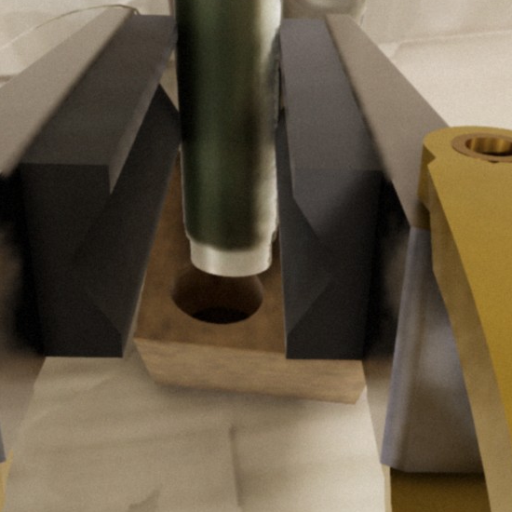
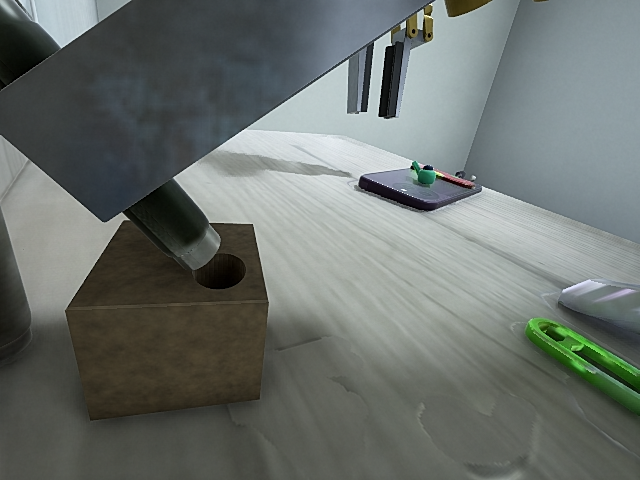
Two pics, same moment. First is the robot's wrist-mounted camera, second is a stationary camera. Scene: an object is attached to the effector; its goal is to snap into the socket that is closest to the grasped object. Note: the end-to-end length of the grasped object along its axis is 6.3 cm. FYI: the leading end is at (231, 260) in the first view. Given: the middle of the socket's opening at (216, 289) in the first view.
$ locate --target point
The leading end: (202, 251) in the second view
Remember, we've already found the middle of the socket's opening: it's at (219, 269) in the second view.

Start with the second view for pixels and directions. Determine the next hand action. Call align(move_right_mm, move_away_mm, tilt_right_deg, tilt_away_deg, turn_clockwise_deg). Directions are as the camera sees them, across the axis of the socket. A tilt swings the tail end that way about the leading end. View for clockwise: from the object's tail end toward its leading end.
align(4.5, -2.5, 36, 3, 0)
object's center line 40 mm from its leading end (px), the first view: (228, 49)
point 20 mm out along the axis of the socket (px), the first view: (211, 247)
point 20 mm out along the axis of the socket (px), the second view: (221, 198)
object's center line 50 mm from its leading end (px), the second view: (24, 59)
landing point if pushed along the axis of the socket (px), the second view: (202, 265)
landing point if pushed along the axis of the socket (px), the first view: (231, 269)

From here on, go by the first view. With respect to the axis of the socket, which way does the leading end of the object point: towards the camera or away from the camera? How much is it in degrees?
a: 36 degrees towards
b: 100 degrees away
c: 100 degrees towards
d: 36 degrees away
a

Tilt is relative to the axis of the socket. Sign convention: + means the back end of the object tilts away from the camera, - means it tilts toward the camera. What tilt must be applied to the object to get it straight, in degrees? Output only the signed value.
-36
